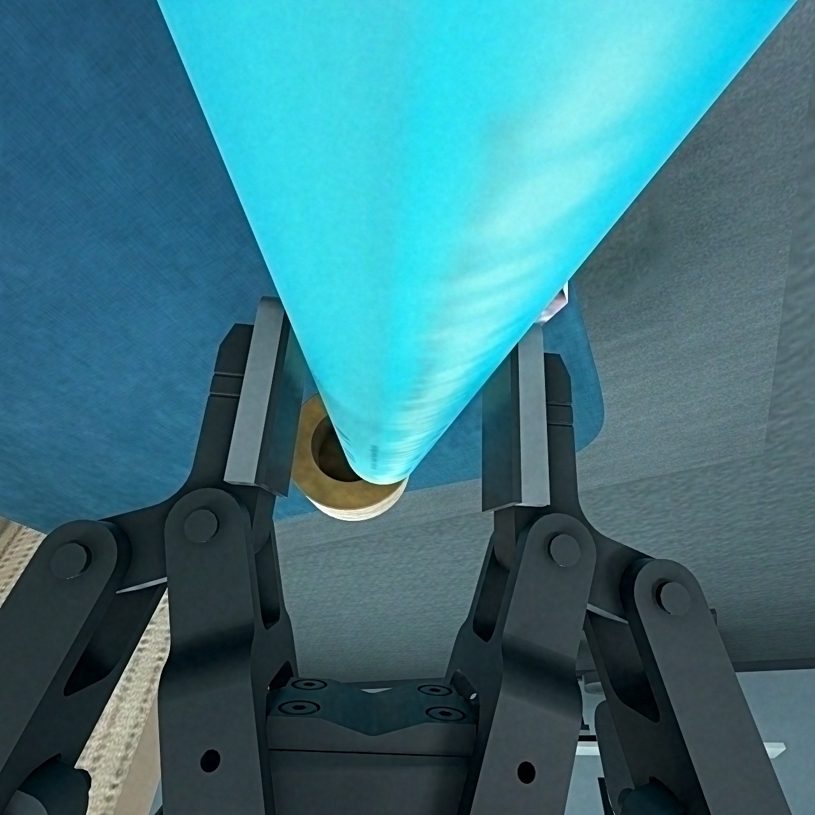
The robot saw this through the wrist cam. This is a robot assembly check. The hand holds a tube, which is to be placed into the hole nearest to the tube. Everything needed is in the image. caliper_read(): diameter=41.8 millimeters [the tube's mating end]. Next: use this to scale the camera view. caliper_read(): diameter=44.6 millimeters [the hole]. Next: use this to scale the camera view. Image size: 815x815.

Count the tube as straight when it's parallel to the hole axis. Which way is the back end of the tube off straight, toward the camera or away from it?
Toward the camera, by 6°.

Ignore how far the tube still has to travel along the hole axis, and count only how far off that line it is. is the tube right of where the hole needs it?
yes

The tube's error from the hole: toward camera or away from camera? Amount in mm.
Toward camera, 7.7 mm.
